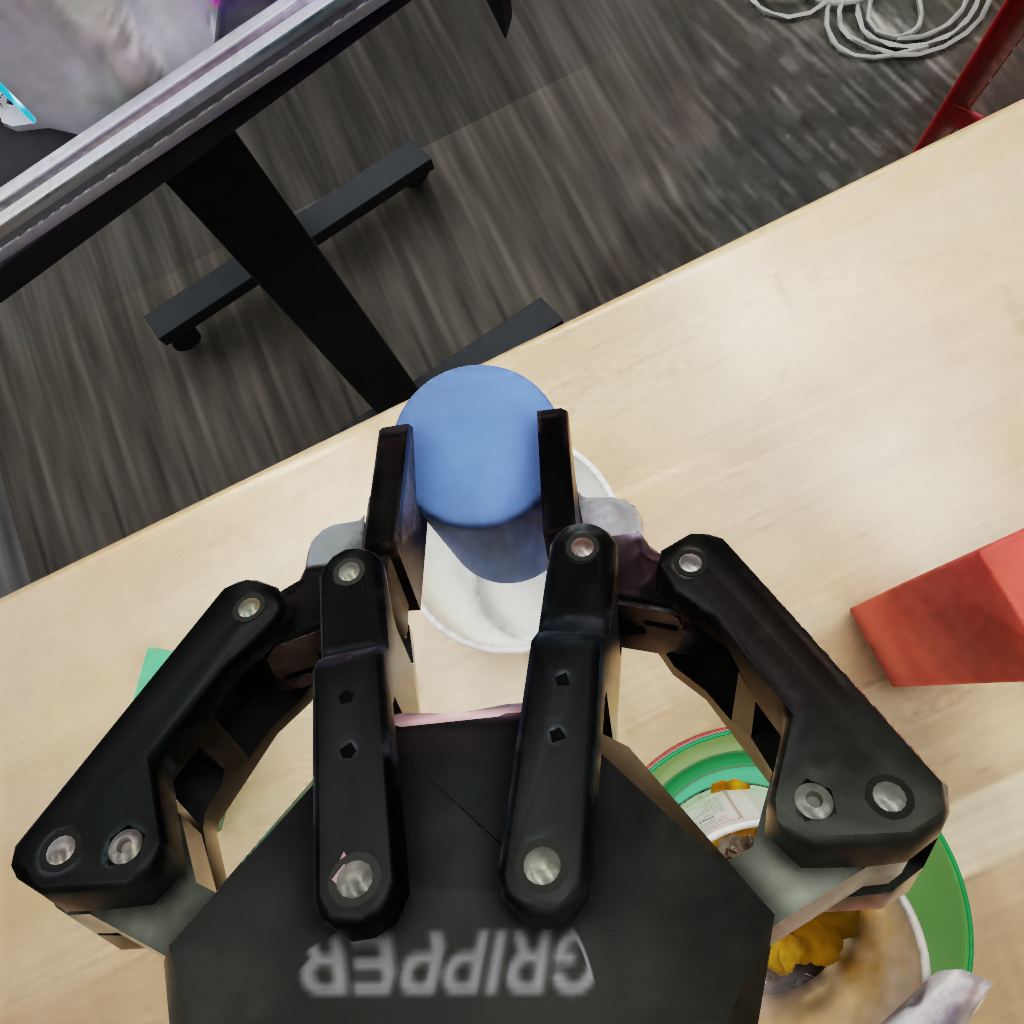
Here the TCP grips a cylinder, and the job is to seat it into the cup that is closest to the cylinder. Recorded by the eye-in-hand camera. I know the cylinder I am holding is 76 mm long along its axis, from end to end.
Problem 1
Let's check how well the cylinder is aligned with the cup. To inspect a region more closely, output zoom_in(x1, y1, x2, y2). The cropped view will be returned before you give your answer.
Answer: zoom_in(330, 360, 770, 800)
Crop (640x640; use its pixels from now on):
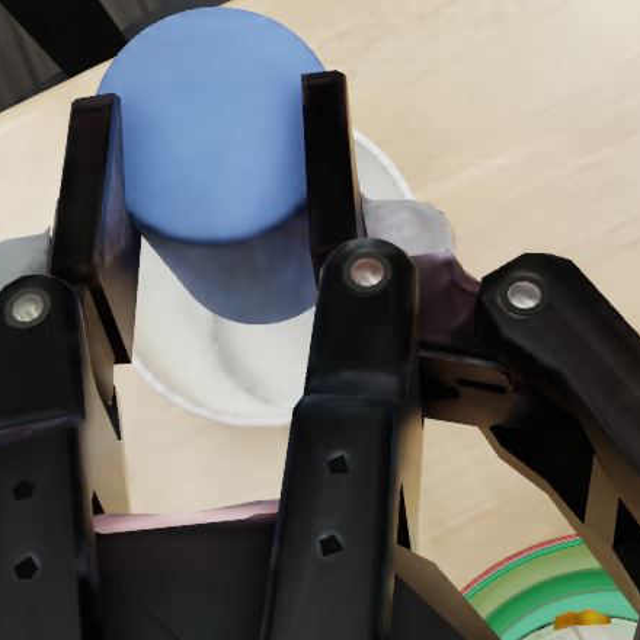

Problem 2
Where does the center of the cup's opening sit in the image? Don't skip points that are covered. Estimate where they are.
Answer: [261, 261]

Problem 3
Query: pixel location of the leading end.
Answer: [260, 236]

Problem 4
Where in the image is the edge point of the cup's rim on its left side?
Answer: [109, 266]

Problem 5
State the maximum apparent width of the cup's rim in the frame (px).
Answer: 312 px

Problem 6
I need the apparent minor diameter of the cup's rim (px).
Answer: 298 px

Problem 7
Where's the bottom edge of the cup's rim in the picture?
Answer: [260, 419]

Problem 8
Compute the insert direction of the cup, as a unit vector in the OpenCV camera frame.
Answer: [0.15, 0.22, 0.96]

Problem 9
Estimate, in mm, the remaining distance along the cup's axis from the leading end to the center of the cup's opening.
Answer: Can't tell exactly when looking along the axis: about 10 to 40 mm. A side view would settle it.

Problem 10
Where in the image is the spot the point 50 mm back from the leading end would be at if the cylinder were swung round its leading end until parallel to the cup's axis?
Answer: [215, 175]

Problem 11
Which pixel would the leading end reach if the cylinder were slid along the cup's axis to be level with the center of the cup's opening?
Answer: [283, 267]

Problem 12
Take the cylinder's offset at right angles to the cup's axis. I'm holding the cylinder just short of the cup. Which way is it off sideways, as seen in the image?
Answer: Right.

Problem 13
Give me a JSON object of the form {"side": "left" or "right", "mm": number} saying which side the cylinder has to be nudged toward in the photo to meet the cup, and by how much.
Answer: {"side": "left", "mm": 5.3}

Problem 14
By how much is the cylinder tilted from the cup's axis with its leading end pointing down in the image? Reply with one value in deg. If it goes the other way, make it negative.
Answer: 1

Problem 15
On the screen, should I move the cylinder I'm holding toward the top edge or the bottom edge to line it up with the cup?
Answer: top

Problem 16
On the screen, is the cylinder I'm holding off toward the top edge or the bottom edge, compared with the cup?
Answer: bottom

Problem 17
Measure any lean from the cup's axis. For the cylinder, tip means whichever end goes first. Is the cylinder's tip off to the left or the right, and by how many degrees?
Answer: The left, 3°
